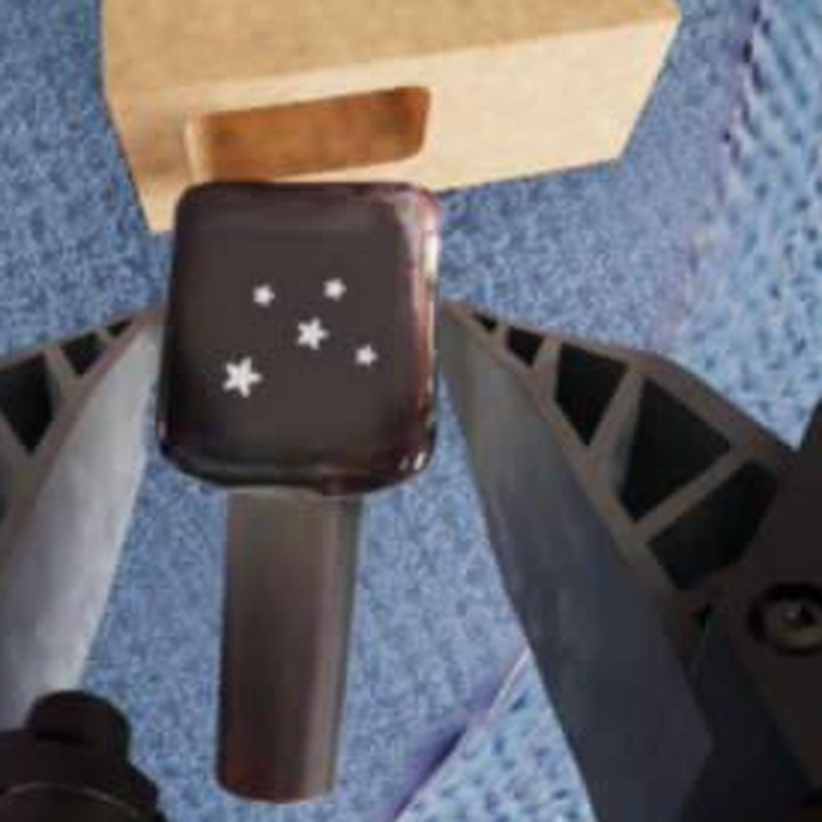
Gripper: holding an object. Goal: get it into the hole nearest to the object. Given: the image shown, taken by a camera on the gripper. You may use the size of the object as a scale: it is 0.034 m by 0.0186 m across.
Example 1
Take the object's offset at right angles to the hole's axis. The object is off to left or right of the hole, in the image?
Left
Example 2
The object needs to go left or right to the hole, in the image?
Right
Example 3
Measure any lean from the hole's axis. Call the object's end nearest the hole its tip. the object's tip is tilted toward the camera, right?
yes
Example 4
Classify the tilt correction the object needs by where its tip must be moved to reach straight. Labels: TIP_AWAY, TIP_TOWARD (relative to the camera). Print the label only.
TIP_AWAY
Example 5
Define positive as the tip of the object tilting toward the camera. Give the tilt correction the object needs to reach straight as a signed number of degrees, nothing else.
-13
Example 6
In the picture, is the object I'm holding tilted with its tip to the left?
No
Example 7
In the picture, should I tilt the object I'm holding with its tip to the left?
Yes
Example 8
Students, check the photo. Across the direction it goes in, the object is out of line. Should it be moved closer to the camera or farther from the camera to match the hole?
Farther
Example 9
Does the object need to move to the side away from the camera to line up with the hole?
Yes
